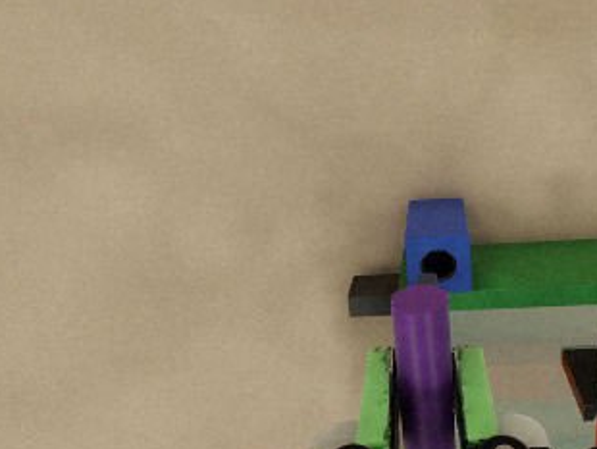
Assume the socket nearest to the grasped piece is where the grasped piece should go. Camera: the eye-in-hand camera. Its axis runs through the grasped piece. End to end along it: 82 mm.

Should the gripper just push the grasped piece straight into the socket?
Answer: No. Move the grasped piece 4.8 mm right and 2.5 mm to the near side. Then guide it straight in.

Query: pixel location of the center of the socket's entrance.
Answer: (438, 266)

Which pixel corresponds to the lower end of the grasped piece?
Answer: (427, 279)

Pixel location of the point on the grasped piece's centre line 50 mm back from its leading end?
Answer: (427, 351)

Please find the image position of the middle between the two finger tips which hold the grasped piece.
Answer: (425, 379)

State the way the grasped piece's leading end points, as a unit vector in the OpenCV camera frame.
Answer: [0.01, -0.32, 0.95]

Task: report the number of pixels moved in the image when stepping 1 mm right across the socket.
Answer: 2.3

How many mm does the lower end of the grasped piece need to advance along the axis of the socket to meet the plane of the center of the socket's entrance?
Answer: 7.4 mm

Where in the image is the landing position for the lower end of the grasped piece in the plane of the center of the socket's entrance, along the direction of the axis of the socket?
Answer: (427, 271)

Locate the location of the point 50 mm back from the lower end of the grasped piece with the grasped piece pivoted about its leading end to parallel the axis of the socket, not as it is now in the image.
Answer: (426, 352)
